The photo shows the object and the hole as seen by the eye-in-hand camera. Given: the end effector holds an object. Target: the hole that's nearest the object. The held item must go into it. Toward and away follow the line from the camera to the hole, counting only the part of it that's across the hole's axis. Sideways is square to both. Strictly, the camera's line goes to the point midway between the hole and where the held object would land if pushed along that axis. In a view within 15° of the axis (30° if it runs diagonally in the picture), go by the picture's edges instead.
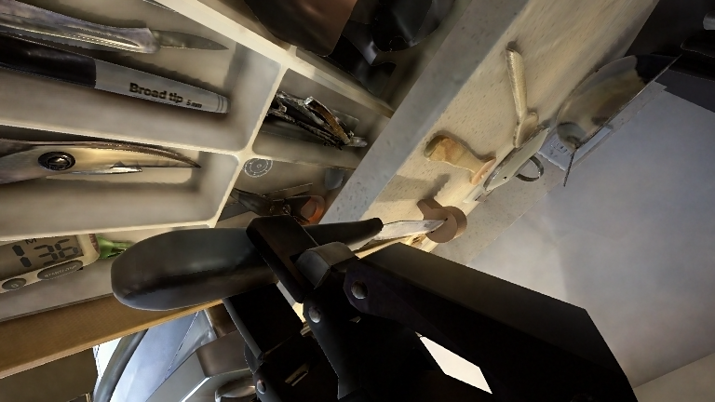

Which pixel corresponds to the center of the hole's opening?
(439, 225)
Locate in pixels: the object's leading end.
(437, 226)
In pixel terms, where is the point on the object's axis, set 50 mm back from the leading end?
(421, 229)
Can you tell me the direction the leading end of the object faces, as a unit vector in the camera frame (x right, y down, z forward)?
[0.60, 0.01, 0.80]
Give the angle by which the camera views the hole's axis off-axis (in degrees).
19.5 degrees
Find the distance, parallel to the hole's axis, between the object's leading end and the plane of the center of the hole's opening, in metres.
Unclear from this far: roughly 0.0000 to 0.0310 m. A closer look would help.
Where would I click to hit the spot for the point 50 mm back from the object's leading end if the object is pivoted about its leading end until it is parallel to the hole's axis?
(422, 231)
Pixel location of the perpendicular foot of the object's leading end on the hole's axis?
(438, 225)
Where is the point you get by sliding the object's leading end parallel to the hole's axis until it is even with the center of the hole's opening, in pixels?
(438, 225)
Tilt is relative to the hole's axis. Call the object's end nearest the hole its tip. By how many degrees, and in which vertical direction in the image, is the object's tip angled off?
2.9° down
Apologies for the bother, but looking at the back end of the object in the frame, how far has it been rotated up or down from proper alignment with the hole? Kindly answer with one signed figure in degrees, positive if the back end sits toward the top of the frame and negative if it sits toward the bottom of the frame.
+2.9°
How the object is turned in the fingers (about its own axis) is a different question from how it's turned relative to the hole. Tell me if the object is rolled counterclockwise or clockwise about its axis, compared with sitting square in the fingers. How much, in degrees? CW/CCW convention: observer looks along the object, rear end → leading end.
clockwise, 13.3 degrees
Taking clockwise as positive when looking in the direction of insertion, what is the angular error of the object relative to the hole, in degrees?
4.6°
